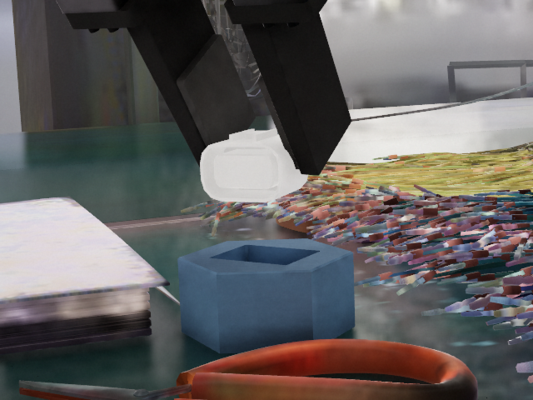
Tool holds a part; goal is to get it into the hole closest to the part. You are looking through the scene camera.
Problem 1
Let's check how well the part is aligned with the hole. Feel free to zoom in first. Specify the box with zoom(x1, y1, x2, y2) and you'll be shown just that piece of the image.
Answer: zoom(140, 110, 340, 310)
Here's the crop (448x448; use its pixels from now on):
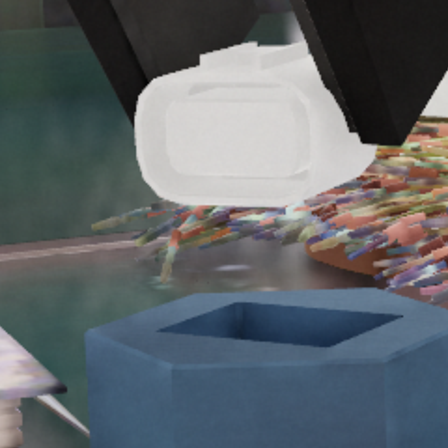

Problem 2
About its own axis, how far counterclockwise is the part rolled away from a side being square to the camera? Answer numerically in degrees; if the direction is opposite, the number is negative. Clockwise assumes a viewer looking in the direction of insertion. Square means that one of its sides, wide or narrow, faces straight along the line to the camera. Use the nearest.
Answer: -25.2

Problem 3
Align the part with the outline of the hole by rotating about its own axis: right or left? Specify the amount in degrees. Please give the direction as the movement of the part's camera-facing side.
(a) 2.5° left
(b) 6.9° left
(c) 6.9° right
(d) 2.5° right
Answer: b

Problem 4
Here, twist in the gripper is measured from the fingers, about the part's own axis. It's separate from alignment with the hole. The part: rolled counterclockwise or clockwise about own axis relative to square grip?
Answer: counterclockwise

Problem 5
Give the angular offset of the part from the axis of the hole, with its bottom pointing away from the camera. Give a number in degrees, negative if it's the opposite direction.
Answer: 0.9

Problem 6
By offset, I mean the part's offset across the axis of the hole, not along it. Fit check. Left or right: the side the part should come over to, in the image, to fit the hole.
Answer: Right
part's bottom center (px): [261, 192]
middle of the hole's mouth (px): [280, 323]
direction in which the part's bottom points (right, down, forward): [0.05, 0.98, 0.17]
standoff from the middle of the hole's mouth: 20.2 mm
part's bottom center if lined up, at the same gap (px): [275, 191]
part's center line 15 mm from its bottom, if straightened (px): [257, 92]
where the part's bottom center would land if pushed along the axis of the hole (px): [267, 325]
